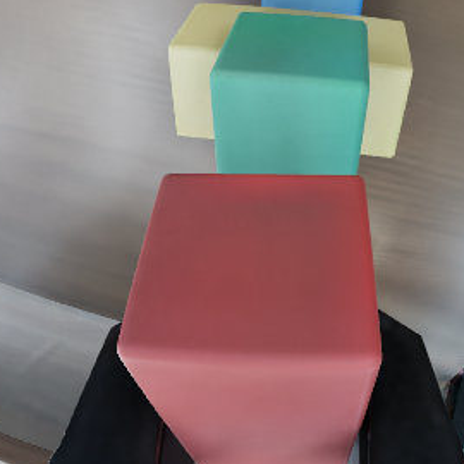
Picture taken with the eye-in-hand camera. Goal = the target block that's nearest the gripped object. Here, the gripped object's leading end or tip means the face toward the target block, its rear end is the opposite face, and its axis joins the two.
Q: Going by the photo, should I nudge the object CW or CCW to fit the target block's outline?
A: Nudge it 3° CW.
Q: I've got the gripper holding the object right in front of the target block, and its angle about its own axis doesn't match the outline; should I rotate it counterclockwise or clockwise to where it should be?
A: Rotate it 3° clockwise.
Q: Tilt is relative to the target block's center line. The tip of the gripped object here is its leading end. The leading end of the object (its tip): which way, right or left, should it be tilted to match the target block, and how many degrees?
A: Right, 5°
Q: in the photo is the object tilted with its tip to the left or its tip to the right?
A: left
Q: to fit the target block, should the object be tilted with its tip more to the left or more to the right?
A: right
